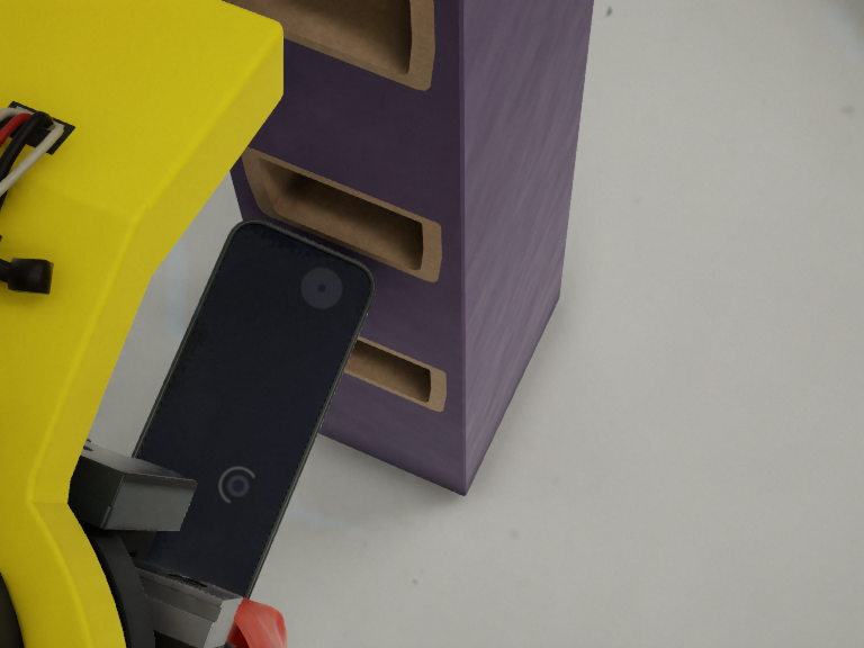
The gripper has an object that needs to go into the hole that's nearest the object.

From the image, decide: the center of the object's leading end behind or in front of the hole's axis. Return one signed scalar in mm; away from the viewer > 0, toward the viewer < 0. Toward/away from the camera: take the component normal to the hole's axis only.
11
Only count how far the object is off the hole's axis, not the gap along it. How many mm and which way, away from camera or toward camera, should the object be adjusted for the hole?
11 mm toward the camera.
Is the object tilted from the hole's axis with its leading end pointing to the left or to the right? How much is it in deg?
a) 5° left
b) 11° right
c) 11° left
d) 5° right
a
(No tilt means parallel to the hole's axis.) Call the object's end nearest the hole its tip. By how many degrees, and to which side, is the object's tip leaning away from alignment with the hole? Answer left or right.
5 degrees, left
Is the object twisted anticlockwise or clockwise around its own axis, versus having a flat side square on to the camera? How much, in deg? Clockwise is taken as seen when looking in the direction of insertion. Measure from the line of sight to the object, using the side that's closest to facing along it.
Clockwise, 1°
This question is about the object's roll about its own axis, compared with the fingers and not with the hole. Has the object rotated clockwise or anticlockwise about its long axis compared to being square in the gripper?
Clockwise
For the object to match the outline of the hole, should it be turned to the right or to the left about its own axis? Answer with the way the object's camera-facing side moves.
Left
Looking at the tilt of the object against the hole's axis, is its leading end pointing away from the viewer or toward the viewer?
Toward
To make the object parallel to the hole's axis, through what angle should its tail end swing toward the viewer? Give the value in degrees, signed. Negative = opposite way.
8
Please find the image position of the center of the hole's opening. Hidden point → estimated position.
(343, 217)
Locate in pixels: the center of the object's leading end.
(307, 249)
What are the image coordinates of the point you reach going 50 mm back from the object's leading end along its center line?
(197, 508)
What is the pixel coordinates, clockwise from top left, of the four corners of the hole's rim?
(257, 156), (422, 223), (424, 274), (270, 211)
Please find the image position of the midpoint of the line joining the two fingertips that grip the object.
(160, 634)
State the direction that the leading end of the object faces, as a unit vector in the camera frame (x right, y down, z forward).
[0.37, -0.91, 0.21]
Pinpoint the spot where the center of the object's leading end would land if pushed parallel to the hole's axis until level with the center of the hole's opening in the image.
(317, 230)
